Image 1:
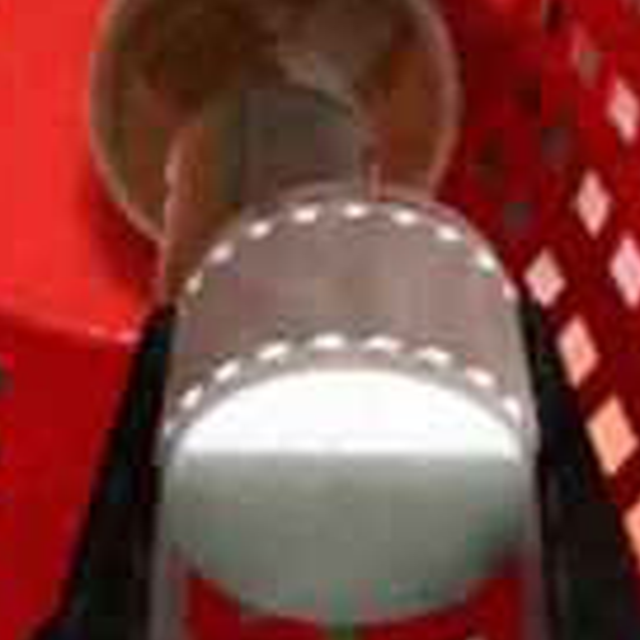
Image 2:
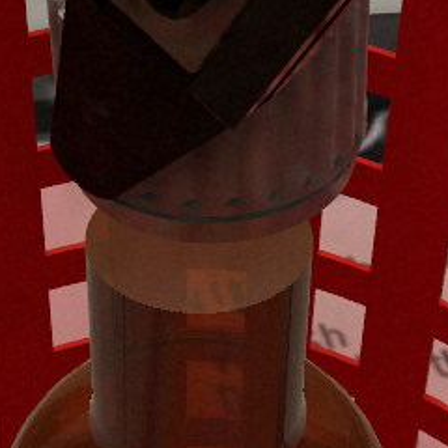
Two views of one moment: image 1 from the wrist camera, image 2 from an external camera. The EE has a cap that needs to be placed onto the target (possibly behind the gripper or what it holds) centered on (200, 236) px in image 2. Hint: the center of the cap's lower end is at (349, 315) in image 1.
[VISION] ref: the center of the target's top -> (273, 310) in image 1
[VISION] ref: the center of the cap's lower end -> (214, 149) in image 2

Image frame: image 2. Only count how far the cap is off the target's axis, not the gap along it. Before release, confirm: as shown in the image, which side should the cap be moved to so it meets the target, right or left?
Left
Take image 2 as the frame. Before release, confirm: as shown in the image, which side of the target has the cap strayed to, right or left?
Right
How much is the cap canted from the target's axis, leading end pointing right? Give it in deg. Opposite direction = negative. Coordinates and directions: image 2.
2
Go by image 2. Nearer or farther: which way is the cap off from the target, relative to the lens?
Farther
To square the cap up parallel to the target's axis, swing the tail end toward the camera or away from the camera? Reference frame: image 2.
away
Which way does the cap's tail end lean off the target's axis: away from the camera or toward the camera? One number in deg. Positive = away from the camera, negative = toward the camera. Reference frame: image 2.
-3
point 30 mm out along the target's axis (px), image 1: (277, 536)
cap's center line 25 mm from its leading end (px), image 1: (348, 509)
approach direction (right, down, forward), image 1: [-0.03, -0.64, 0.76]
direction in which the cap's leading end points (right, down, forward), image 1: [0.03, -0.64, 0.77]
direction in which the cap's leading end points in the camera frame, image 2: [-0.05, 0.74, 0.67]
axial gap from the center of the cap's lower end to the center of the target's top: 5.6 mm
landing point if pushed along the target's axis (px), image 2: (213, 190)
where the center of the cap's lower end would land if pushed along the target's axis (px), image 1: (346, 280)
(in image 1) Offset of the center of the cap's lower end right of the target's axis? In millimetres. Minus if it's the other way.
7.4
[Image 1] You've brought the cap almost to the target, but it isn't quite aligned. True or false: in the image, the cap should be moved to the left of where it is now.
True
